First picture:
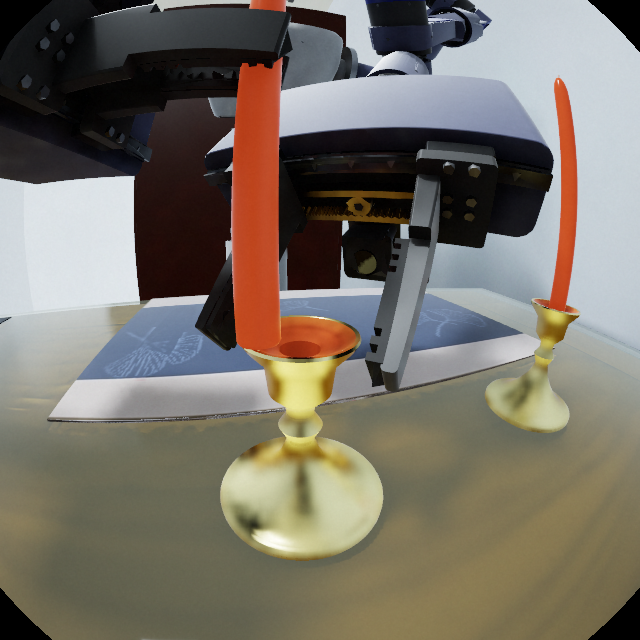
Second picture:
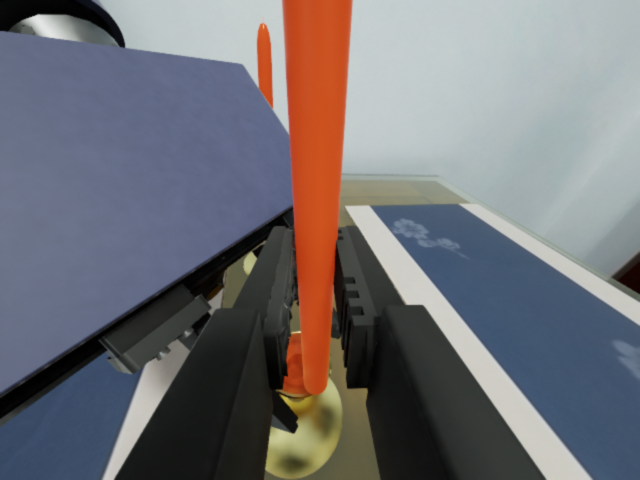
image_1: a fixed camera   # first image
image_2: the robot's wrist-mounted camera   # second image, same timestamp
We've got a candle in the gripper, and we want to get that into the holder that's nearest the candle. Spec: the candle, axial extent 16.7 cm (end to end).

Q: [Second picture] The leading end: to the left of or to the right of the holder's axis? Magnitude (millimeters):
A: 10 mm right
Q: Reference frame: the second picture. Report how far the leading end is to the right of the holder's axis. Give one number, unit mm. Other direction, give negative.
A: 10
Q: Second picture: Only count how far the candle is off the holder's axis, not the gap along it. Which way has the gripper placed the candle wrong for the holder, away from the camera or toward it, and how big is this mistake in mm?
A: Toward the camera, 10 mm.
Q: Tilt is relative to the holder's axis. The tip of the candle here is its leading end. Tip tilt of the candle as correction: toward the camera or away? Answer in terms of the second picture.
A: As correction, the tip should be tilted 2° toward the camera.
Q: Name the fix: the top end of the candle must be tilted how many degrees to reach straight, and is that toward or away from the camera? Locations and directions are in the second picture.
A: 2 degrees away from the camera
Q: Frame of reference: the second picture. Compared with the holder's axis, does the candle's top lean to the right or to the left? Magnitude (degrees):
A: 4° left
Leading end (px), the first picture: [258, 343]
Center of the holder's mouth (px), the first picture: [300, 332]
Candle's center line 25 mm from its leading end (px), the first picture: [255, 244]
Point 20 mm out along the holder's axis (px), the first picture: [300, 262]
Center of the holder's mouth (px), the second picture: [298, 360]
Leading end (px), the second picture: [315, 382]
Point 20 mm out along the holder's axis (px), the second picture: [300, 338]
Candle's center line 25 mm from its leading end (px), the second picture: [315, 356]
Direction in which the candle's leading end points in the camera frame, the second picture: [-0.01, 0.80, 0.59]
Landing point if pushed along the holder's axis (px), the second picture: [315, 382]
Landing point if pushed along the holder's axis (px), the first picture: [259, 345]
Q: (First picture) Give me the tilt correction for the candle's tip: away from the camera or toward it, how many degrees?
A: Away from the camera, 4°
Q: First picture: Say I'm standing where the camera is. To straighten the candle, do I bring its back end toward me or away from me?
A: Toward
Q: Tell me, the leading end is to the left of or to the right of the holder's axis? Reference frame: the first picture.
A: Left
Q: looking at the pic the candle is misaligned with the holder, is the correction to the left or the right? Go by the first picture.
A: to the right
